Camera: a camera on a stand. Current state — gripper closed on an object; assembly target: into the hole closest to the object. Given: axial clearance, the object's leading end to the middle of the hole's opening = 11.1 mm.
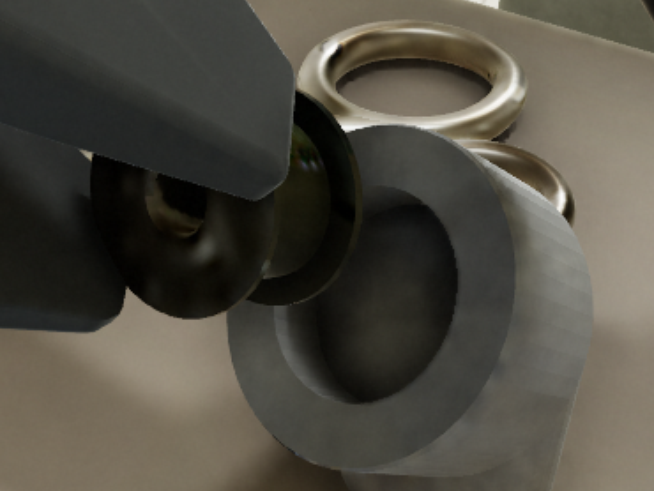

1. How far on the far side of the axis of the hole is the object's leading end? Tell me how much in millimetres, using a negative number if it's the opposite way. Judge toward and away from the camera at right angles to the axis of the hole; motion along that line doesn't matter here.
4.7
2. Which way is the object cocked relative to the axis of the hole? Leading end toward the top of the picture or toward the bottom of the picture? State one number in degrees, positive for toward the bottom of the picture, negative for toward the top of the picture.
-16
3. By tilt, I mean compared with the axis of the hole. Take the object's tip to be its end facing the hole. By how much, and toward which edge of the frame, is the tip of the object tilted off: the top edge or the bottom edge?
16° toward the top edge
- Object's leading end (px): [272, 195]
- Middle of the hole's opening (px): [361, 293]
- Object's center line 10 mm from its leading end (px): [191, 197]
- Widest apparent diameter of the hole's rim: 221 px
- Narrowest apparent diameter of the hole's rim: 178 px
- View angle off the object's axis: 41°
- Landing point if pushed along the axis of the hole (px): [346, 224]
